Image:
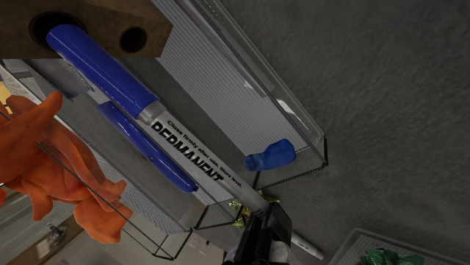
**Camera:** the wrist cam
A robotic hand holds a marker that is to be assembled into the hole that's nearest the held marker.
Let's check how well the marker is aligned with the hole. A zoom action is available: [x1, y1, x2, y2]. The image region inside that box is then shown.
[0, 0, 190, 190]
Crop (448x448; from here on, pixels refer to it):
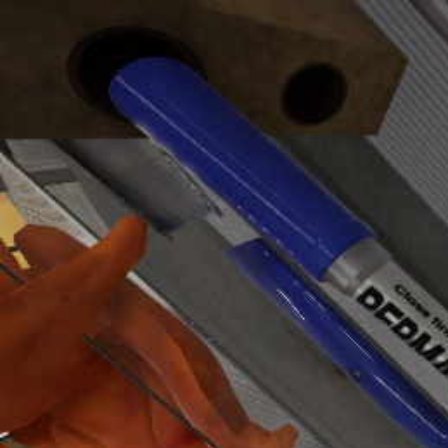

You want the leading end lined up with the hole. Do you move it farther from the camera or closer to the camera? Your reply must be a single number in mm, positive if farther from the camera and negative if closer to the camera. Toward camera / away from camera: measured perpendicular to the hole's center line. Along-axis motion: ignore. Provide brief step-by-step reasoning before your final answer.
Leading end at (156, 89), hole at (146, 79)
Gap along the axis ≈ 4.7 mm
Pushed straight in, it lands at (137, 71)
Its miss has a component of 12.7 px closer to the camera
Scale that way ≈ 5.74 px/mm
Offset = 12.7 / 5.74 = 2.2 mm
So: +2.2

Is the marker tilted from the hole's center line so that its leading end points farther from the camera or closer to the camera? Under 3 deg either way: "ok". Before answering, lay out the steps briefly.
Leading end at (156, 89)
50 mm back along its center line: (359, 266)
If it were straight, that would be at (344, 266)
The difference has a component of 12.7 px farther from the camera
At about 1.7 px/mm, that's 12.7 / 1.7 = 7.5 mm
Its rear end leans asin(7.5 / 50) = 9° that way, so its leading end points closer to the camera
So: Closer

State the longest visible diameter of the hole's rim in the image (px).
125

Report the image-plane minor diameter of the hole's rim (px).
85

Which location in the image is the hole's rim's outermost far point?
(180, 112)

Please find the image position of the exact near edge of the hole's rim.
(101, 37)

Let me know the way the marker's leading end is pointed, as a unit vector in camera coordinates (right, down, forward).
[-0.68, -0.69, -0.26]

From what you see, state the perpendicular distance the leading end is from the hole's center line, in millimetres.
2.2
